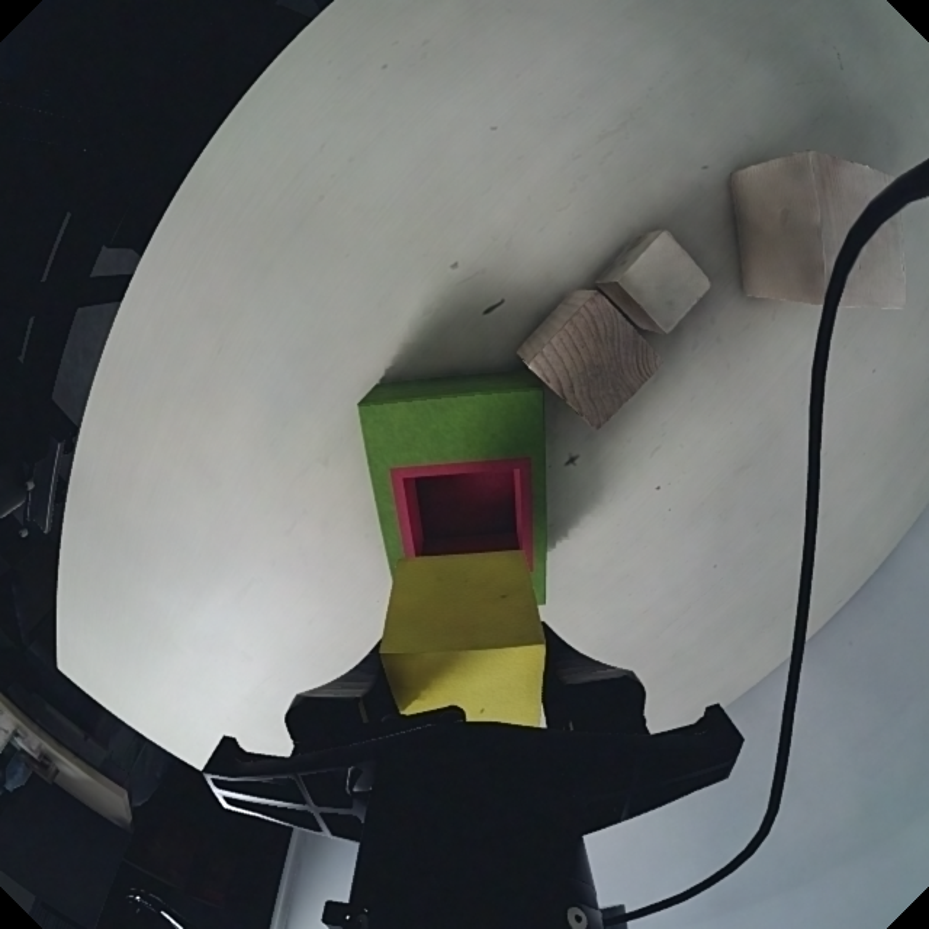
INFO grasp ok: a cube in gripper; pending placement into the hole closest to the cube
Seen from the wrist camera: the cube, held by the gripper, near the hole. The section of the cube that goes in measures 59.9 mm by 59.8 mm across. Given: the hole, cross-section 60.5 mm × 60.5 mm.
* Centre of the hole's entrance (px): x=465, y=524
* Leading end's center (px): x=464, y=602
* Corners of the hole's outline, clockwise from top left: x=401, y=478, x=519, y=468, x=523, y=565, x=418, y=572
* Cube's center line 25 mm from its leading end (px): x=465, y=637
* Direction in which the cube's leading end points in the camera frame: [-0.02, -0.39, 0.92]
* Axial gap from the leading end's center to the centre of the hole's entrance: 35.4 mm
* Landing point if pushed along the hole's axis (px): x=465, y=561
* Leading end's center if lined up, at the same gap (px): x=465, y=562
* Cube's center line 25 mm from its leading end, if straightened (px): x=464, y=637
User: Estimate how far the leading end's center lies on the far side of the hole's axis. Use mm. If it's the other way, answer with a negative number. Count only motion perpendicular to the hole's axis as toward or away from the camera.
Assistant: 24.5
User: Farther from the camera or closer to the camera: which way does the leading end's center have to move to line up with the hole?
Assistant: Closer
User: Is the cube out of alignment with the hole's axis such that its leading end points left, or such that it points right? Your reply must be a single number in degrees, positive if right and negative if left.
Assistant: -1
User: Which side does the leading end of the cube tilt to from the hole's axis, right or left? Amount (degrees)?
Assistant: 1° left
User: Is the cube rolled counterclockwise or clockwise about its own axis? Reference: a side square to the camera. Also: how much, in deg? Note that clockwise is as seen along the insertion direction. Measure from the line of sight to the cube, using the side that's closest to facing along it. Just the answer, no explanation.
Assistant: 3° counterclockwise
